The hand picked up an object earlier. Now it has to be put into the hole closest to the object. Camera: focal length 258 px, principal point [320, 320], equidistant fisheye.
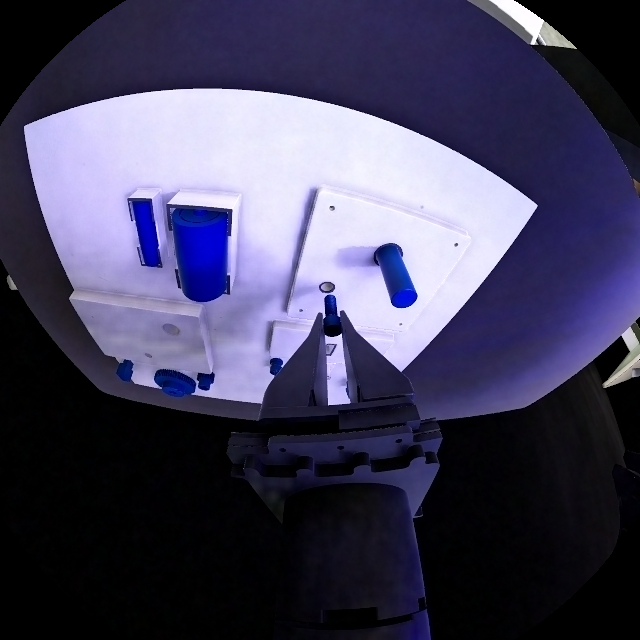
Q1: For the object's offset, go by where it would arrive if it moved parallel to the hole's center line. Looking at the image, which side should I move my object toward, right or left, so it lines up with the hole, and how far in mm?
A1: Left, 1.3 mm

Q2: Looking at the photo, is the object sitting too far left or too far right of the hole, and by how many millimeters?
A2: Too far right, 1.3 mm
